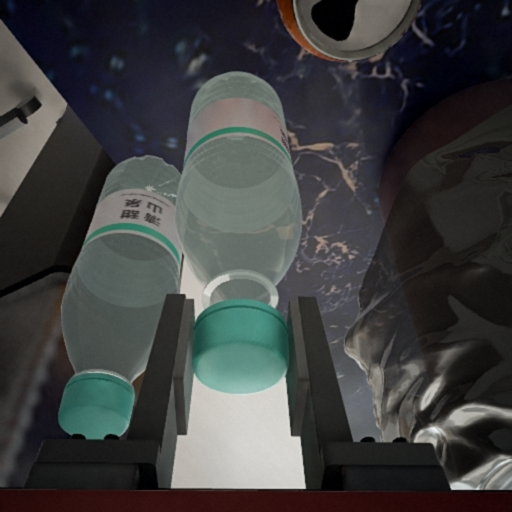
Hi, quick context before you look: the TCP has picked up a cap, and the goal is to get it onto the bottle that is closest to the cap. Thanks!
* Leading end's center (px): (240, 330)
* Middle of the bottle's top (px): (240, 301)
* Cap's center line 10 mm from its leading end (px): (240, 353)
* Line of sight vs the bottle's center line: 45°
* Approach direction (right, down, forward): [-0.04, -0.64, 0.77]
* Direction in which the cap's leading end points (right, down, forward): [-0.02, -0.68, 0.74]
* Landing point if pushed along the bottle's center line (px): (239, 277)
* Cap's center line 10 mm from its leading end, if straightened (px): (241, 352)

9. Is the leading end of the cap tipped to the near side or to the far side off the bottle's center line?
Near side

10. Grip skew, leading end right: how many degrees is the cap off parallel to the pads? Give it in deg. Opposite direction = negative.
0

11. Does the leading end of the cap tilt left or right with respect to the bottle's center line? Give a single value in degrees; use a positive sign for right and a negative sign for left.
1

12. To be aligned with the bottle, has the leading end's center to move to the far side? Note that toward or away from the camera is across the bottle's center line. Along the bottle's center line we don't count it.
Yes

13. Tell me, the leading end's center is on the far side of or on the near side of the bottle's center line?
Near side
